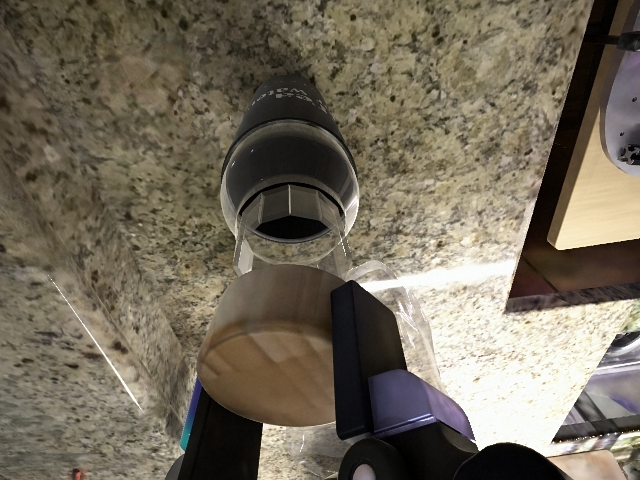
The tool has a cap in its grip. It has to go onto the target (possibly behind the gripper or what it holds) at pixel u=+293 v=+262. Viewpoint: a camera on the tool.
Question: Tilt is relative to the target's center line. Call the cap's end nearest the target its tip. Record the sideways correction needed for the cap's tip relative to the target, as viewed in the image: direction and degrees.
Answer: Left, 8°
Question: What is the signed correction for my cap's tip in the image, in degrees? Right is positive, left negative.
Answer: -8°
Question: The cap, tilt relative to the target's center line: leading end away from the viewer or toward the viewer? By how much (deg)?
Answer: 2° toward
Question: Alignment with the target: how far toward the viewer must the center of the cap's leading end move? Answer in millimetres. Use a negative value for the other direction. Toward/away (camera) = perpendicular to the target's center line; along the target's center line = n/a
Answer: 9.2
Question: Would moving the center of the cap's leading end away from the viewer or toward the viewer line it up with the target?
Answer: toward
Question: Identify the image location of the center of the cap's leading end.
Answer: (294, 320)
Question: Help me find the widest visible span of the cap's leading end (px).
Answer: 151
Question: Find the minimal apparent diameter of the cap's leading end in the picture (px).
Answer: 100
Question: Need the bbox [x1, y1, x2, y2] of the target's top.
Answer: [232, 211, 351, 305]
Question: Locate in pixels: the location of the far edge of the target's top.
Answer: (294, 305)
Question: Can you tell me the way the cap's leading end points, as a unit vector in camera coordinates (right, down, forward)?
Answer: [0.06, -0.58, 0.81]
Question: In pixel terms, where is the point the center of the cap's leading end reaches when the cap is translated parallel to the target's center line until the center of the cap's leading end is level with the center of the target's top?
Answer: (293, 282)
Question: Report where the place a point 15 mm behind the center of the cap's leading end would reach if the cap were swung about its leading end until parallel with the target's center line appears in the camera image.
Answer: (295, 359)
